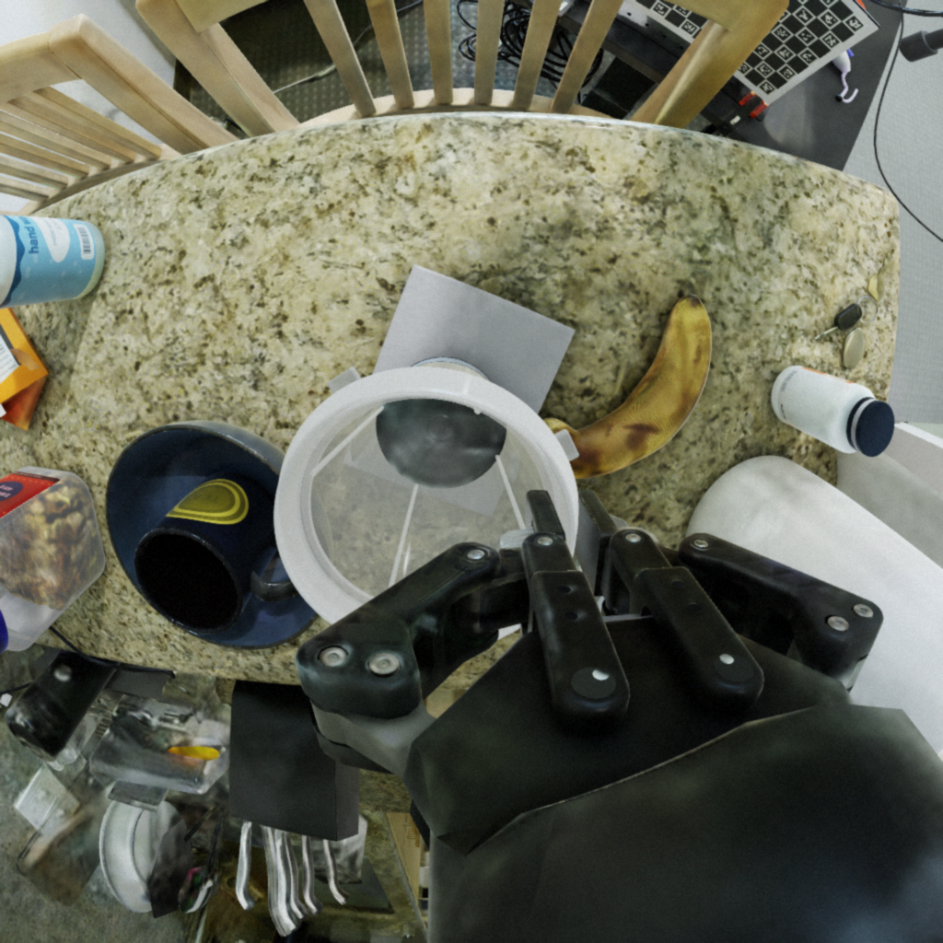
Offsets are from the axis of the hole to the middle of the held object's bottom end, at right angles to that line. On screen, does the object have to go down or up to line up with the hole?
Down
